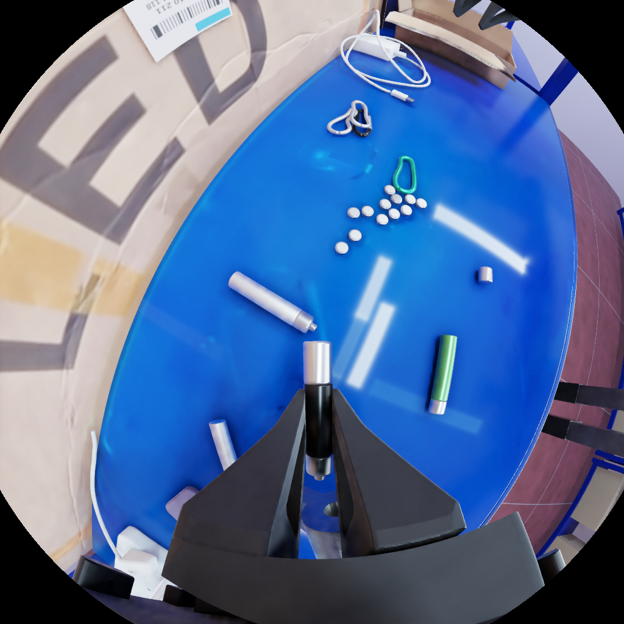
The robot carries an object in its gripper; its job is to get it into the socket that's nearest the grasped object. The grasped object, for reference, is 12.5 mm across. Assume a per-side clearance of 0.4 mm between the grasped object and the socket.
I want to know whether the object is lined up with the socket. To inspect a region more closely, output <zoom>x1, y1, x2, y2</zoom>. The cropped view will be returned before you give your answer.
<zoom>240, 370, 420, 550</zoom>
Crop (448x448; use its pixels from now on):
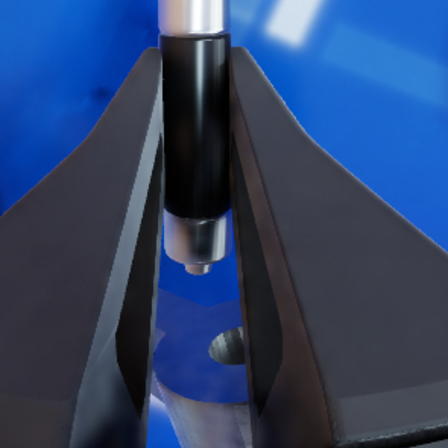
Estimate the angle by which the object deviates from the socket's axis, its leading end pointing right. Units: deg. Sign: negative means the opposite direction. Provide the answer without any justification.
-11.7
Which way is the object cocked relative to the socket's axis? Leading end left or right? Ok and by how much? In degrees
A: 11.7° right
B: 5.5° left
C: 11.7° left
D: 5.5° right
C
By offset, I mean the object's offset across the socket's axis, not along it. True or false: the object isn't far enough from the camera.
True
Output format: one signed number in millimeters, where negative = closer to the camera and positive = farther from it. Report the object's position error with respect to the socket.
-1
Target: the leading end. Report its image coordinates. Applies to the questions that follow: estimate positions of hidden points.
x=198, y=269
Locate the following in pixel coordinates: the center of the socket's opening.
x=241, y=344
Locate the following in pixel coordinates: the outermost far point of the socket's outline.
x=236, y=327
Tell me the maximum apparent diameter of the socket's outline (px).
67 px
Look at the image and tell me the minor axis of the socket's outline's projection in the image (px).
37 px
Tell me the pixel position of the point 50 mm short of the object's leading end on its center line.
x=194, y=15
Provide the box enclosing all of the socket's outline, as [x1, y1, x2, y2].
[208, 326, 274, 365]
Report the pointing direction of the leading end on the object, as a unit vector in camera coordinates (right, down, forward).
[0.02, 0.99, -0.14]
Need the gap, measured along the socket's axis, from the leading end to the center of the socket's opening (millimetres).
22 mm
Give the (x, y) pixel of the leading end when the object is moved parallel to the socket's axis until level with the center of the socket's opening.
x=222, y=352
